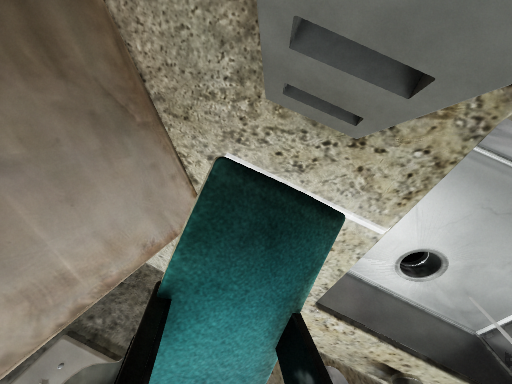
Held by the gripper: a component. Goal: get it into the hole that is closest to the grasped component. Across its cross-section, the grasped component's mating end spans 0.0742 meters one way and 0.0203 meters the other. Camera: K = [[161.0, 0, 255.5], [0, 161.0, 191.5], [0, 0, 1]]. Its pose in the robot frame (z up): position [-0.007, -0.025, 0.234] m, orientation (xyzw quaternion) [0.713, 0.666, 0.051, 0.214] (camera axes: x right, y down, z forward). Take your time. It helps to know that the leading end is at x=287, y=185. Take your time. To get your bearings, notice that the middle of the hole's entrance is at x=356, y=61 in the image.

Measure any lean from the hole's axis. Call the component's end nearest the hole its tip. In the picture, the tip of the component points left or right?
left
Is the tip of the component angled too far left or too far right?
Too far left
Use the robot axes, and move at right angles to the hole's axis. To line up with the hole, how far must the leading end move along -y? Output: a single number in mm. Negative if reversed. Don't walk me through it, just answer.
-2.7
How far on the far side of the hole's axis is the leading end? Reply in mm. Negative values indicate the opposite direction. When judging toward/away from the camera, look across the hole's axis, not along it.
-18.4
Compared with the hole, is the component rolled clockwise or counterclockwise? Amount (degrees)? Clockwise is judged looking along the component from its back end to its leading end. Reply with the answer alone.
22 deg clockwise
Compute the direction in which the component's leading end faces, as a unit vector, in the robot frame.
[-0.83, 0.43, -0.36]
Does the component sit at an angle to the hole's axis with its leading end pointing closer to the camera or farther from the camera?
farther
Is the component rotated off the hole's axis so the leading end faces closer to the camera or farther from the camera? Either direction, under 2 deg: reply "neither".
farther
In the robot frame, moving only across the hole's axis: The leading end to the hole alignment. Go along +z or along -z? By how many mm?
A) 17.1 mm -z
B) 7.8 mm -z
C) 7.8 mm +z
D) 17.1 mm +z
A
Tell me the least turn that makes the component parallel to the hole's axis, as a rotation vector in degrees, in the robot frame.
[3, 5, -1]
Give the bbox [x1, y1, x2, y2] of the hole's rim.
[289, 19, 430, 98]
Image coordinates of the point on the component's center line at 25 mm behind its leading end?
x=266, y=231
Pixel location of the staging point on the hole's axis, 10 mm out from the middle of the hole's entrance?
x=347, y=81
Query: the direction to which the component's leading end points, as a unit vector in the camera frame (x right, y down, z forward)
[0.41, -0.91, -0.07]
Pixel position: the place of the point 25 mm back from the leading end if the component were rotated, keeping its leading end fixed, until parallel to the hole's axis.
x=266, y=229
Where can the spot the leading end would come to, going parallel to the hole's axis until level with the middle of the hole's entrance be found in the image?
x=366, y=27
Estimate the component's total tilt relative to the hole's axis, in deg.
6
